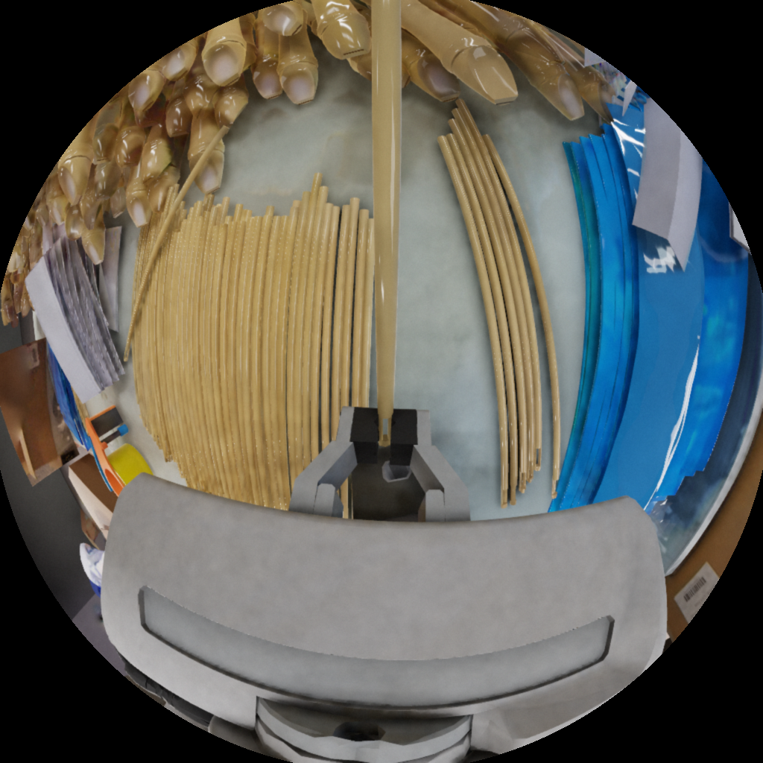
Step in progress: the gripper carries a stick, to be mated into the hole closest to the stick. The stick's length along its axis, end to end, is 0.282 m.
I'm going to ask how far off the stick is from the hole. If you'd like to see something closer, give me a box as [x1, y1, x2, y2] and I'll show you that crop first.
[340, 390, 440, 490]
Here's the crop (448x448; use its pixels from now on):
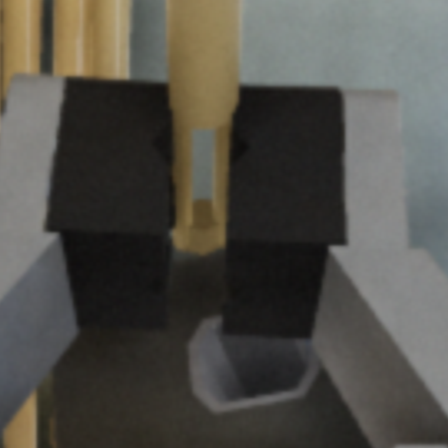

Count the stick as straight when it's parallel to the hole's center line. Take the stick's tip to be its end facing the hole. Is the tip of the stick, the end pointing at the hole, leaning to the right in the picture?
No

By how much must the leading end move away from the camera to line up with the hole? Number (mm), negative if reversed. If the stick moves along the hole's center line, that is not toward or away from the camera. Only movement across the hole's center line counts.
-7

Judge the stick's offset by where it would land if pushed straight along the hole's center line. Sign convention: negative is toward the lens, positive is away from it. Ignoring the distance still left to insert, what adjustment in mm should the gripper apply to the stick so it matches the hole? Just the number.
-7
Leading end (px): [201, 238]
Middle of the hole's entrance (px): [253, 356]
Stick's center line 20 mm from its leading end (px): [203, 116]
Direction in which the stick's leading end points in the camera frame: [0.00, 0.71, 0.71]
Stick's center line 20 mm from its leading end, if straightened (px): [150, 122]
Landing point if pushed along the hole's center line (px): [232, 308]
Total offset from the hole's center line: 7 mm
